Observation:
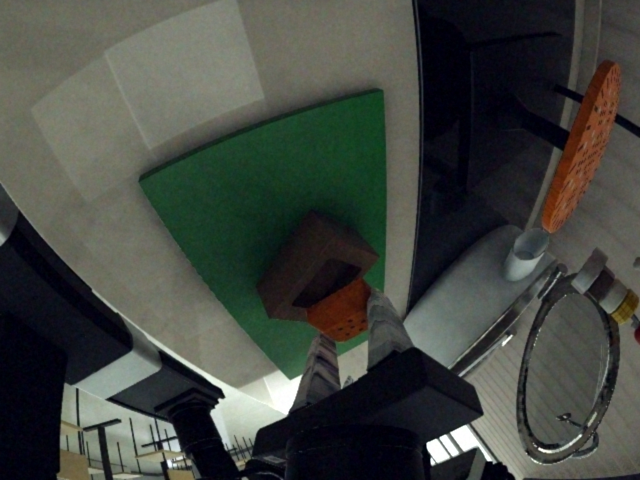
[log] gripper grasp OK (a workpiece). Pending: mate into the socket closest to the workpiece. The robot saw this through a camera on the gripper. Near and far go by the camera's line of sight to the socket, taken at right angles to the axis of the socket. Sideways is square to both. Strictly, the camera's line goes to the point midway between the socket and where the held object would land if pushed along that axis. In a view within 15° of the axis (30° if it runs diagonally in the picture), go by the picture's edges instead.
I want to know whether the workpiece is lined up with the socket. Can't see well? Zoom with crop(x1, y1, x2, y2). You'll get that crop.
crop(260, 210, 410, 360)
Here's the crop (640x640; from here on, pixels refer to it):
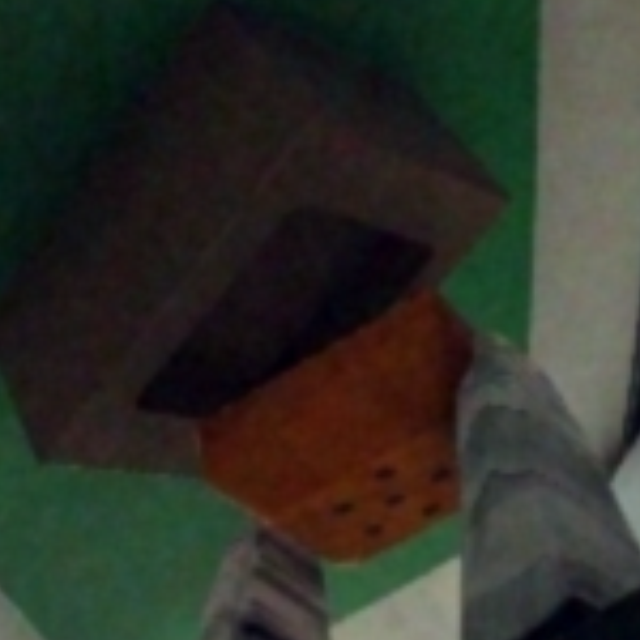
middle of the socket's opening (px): [288, 328]
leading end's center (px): [363, 403]
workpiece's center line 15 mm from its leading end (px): [388, 478]
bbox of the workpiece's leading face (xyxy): [190, 280, 522, 503]
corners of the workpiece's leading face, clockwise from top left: [190, 420], [429, 280], [522, 383], [307, 503]
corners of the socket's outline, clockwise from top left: [296, 200], [440, 249], [282, 429], [127, 409]
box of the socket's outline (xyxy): [127, 200, 440, 429]
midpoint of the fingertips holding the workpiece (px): [390, 447]
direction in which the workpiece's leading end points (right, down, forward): [-0.19, -0.61, 0.77]
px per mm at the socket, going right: 6.2
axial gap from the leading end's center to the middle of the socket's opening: 15 mm
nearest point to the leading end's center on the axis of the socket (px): [334, 398]
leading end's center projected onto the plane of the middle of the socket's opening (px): [317, 335]
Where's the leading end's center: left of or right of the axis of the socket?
right
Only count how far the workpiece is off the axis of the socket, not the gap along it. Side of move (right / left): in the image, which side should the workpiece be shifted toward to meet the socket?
Left
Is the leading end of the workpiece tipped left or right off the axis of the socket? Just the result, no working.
right
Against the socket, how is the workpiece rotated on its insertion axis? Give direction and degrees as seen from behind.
Clockwise 17°
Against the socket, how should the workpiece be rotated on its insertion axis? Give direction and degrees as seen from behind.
Anticlockwise 17°
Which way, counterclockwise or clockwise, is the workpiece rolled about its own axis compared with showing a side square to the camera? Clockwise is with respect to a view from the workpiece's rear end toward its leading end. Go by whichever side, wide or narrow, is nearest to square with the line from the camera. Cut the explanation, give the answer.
counterclockwise
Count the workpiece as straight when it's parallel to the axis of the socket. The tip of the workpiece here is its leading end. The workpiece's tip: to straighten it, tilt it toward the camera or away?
Toward, by 8°.
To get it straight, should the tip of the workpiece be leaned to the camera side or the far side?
Lean it 8° to the camera side.
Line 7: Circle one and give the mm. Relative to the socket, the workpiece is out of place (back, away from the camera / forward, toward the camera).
Back, away from the camera, 7 mm
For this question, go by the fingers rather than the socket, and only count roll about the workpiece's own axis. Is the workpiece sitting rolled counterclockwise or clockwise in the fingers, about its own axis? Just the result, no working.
clockwise
